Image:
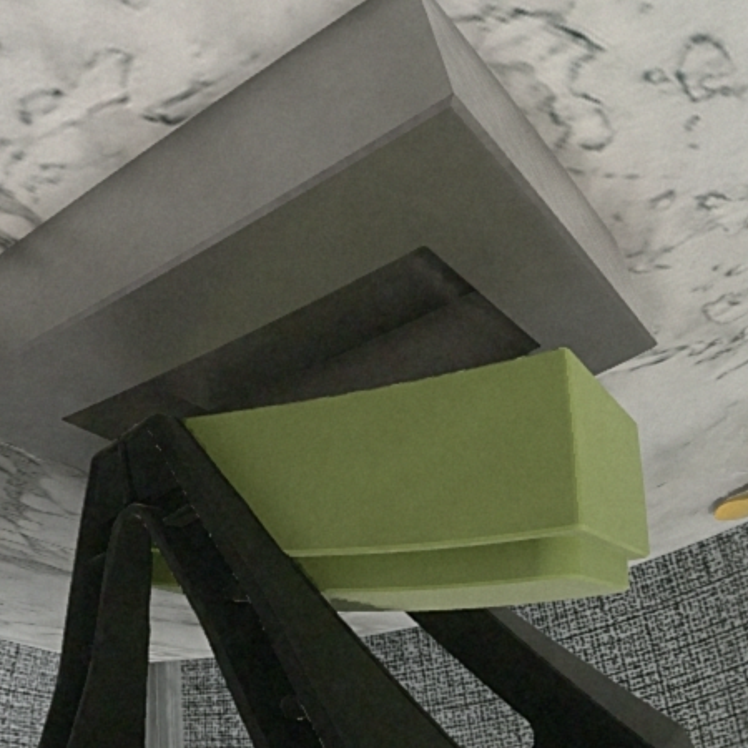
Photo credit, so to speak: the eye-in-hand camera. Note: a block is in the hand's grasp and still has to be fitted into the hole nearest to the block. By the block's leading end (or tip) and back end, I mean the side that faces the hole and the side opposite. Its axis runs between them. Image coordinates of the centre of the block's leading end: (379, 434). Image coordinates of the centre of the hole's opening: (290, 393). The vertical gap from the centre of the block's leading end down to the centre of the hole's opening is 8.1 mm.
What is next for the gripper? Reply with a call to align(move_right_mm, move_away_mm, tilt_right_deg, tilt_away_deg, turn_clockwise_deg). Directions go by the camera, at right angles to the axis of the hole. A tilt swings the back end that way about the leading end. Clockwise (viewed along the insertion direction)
align(-11.5, 0.5, 9, -6, -3)
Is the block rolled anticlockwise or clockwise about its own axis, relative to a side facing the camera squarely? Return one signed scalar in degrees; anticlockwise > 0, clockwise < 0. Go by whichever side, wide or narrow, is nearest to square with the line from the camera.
31
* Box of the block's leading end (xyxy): [132, 344, 637, 480]
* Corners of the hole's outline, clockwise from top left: (59, 419), (424, 244), (542, 346), (209, 479)
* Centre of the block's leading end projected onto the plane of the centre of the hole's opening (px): (371, 383)
